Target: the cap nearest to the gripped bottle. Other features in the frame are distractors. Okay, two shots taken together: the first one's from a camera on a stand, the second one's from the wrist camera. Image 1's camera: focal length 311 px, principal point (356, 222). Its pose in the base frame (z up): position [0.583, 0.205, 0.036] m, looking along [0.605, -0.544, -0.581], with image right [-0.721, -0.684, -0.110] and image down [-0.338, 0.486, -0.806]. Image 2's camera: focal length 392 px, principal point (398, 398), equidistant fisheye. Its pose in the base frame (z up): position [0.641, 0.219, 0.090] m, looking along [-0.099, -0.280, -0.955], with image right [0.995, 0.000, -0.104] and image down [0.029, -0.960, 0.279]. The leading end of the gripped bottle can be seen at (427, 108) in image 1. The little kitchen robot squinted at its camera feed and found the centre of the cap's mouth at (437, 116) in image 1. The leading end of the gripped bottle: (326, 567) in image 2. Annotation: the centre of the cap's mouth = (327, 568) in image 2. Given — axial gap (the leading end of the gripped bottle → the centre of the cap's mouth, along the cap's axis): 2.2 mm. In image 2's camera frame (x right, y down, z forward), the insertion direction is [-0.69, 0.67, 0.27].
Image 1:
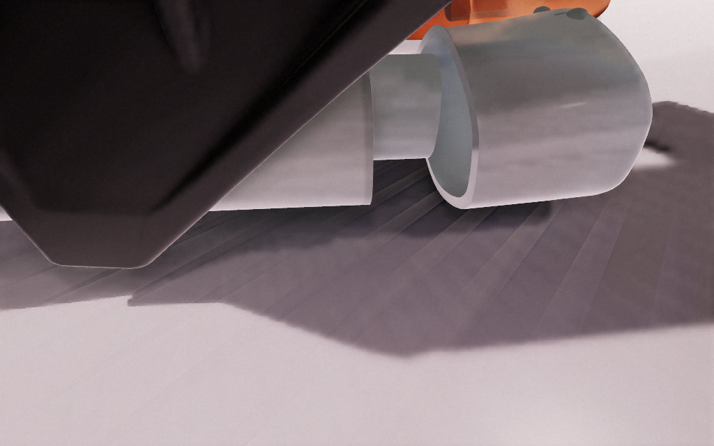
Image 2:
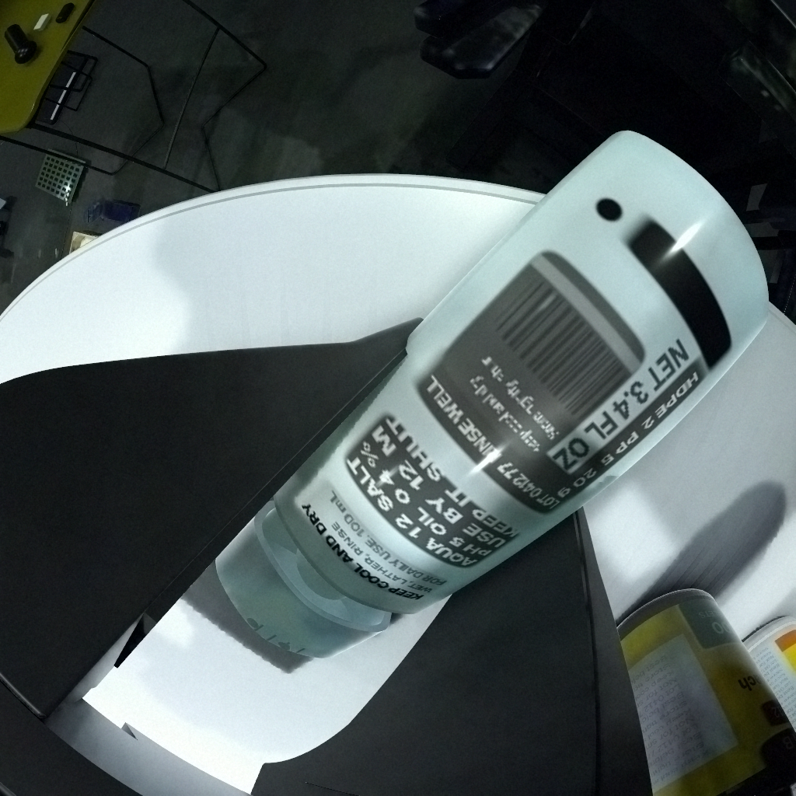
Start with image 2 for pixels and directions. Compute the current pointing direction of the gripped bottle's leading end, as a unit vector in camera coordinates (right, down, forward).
[-0.65, 0.66, 0.37]

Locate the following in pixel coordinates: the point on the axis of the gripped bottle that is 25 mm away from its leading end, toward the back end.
(392, 517)

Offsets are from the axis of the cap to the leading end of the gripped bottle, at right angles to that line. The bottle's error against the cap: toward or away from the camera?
Toward

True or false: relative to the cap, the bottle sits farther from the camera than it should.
False

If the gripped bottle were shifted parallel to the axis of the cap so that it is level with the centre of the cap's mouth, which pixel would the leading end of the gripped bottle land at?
(321, 571)

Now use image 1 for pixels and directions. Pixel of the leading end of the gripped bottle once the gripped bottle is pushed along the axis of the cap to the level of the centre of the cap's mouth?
(439, 107)

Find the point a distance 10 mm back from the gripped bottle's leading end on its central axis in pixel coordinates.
(374, 110)

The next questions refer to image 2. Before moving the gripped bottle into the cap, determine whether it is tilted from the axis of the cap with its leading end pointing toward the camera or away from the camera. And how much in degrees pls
Away, 6.2°

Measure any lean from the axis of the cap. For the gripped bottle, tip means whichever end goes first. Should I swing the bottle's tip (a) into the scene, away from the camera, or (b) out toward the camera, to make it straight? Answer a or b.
b

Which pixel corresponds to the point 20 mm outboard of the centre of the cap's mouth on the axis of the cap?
(379, 528)

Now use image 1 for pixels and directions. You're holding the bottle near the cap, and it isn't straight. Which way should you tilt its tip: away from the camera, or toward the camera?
toward

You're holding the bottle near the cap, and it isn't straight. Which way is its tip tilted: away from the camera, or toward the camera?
away
